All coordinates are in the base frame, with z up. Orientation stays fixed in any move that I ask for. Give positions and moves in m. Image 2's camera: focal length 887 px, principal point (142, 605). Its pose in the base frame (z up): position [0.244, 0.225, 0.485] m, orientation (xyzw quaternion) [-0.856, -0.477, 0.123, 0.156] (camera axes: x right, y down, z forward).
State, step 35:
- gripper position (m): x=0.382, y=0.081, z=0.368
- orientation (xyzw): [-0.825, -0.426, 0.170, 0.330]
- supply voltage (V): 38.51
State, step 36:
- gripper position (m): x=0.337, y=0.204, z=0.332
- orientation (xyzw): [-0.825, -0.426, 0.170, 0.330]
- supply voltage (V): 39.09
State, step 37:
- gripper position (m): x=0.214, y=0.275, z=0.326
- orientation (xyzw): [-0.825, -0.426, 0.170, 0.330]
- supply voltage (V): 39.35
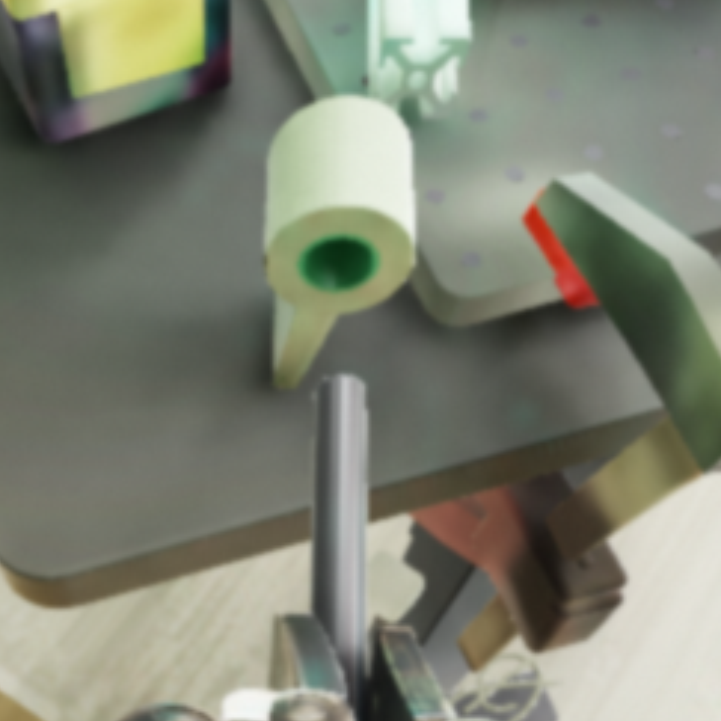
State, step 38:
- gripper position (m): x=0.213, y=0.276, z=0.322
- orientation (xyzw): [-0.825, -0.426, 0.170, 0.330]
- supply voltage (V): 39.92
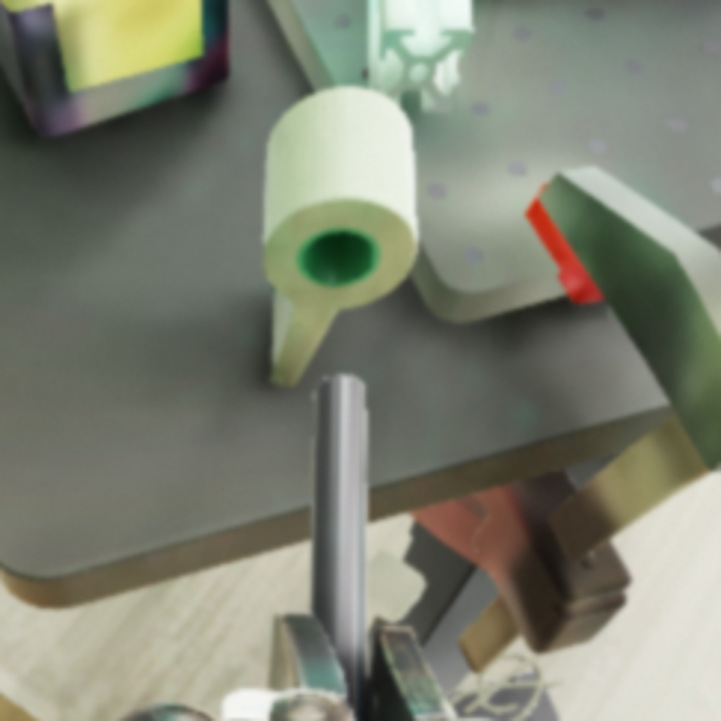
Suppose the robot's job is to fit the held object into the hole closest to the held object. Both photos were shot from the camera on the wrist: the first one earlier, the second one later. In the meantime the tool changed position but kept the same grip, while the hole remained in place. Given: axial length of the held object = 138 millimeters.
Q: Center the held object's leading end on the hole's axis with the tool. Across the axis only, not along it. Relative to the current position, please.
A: x=0.000, y=-0.001, z=0.003

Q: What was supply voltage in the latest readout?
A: 39.92 V
